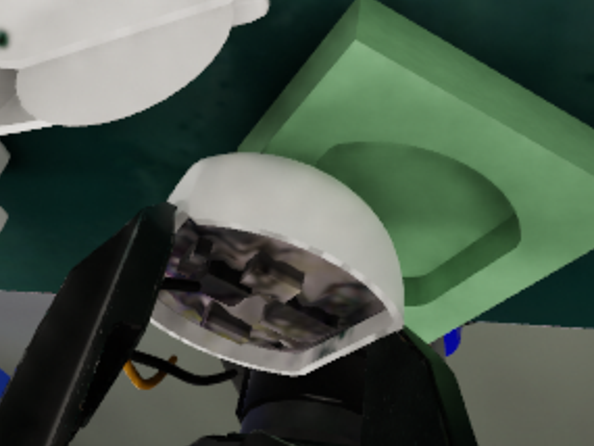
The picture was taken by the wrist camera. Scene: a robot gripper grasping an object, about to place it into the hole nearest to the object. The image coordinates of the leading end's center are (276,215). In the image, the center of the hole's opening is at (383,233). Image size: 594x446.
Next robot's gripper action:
Swing the object's back end 3 degrees right and 4 degrees closer to the camera, pivoting on its leading end. Shift the object 33.6 mm right and 8.2 mm farther from the camera. Then push it straight in.
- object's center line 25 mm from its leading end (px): (254,295)
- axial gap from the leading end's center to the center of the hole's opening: 5.9 mm
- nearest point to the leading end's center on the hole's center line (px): (383,250)
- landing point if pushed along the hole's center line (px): (280,199)
